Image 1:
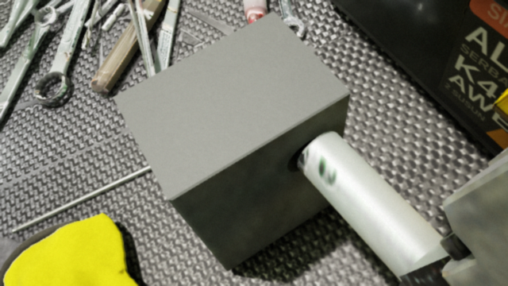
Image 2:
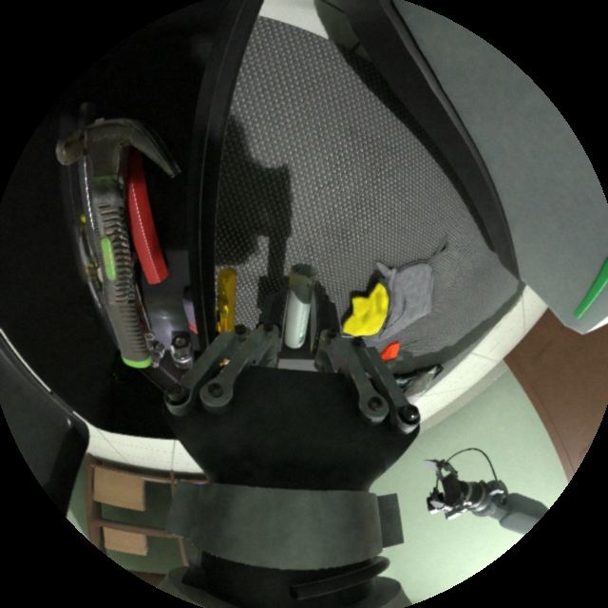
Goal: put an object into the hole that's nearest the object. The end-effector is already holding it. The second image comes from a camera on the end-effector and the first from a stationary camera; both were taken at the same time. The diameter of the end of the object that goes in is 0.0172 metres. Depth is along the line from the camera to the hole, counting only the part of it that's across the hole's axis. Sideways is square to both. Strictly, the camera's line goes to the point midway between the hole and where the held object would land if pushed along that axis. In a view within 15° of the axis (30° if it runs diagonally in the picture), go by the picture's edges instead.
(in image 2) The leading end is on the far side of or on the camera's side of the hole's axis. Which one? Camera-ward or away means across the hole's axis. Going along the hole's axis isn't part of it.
camera's side
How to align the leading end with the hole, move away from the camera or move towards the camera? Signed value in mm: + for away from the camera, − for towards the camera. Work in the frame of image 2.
5.0
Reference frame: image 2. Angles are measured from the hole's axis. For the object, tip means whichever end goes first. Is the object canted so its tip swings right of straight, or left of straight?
Right
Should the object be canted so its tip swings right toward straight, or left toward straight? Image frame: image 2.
Left
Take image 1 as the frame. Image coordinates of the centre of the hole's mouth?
[310, 153]
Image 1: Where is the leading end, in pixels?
[315, 148]
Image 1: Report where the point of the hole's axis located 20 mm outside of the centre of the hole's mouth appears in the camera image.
[346, 199]
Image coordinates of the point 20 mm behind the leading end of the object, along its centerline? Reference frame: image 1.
[358, 193]
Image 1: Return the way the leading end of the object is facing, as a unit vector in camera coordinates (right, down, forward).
[-0.59, -0.68, 0.43]
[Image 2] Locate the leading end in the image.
[294, 341]
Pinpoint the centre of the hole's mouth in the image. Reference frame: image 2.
[294, 338]
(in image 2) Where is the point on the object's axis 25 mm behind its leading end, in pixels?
[296, 320]
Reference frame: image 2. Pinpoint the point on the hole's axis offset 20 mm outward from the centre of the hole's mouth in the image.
[298, 322]
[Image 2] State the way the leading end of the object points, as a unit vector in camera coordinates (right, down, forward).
[-0.12, 0.78, 0.62]
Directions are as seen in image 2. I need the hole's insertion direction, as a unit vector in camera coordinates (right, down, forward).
[-0.21, 0.76, 0.62]
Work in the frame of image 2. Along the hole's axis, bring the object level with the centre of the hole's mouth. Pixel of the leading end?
[293, 342]
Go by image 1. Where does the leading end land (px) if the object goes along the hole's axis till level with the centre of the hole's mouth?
[312, 145]
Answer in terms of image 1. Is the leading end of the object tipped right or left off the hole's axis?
left
